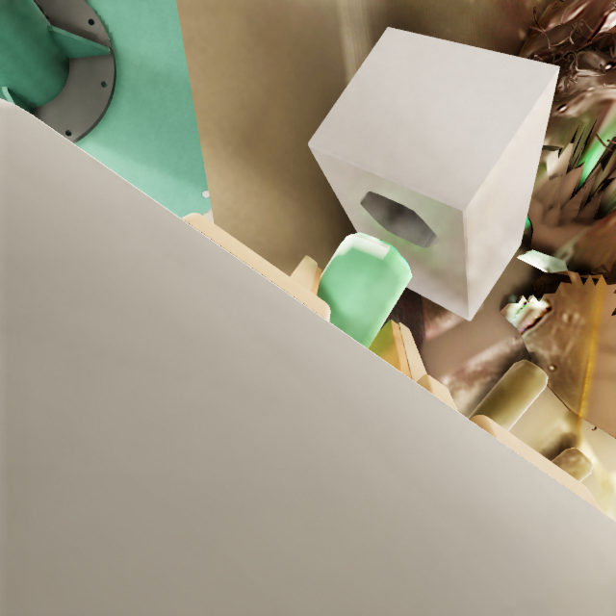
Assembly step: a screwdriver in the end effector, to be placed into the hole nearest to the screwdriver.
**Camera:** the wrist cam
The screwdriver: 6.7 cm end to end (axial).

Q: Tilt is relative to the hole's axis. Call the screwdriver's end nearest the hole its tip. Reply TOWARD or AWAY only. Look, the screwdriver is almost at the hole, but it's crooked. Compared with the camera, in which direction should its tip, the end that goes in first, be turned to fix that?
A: TOWARD

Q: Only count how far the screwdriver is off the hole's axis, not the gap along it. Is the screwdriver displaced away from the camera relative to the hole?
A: Yes

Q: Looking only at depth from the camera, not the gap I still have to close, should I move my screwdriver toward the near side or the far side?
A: Toward the near side.

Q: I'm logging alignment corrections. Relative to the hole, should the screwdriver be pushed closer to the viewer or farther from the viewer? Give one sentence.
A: It should be pushed closer to the viewer.

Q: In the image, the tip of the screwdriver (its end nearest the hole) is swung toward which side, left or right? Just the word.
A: left

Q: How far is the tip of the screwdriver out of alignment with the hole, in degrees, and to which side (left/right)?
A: 1.7 degrees, left
